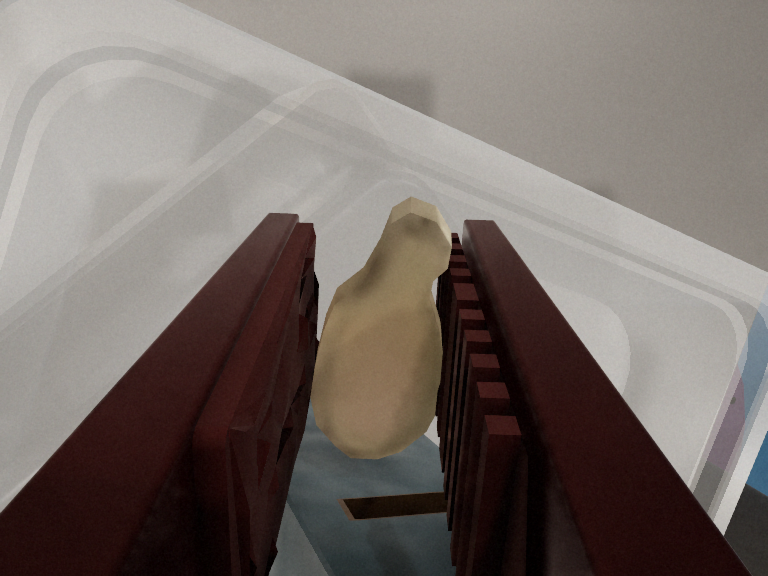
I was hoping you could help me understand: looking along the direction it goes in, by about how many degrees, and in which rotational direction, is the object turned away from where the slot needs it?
18° clockwise
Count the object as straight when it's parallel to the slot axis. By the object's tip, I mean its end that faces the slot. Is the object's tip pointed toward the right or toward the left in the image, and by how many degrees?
Toward the left, 2°
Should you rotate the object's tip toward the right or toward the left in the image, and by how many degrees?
Toward the right, 2°
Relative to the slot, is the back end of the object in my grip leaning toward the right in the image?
Yes
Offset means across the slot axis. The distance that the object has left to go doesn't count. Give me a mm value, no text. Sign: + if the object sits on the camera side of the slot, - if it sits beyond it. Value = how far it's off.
0.8
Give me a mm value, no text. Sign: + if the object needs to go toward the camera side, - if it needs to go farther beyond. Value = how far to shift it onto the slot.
-0.8
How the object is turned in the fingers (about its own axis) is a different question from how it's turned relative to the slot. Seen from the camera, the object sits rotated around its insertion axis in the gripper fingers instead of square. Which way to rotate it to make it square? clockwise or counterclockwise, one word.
clockwise
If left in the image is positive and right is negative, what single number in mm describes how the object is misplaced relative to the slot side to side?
+6.7 mm
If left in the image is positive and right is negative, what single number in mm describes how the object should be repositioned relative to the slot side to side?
-6.7 mm
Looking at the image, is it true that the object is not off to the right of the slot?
Yes
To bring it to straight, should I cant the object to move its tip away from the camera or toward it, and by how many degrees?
Tip toward the camera, 23°
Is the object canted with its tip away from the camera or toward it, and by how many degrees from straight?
Tip away from the camera, 23°
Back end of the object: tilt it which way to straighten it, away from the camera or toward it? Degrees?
Away from the camera, 23°
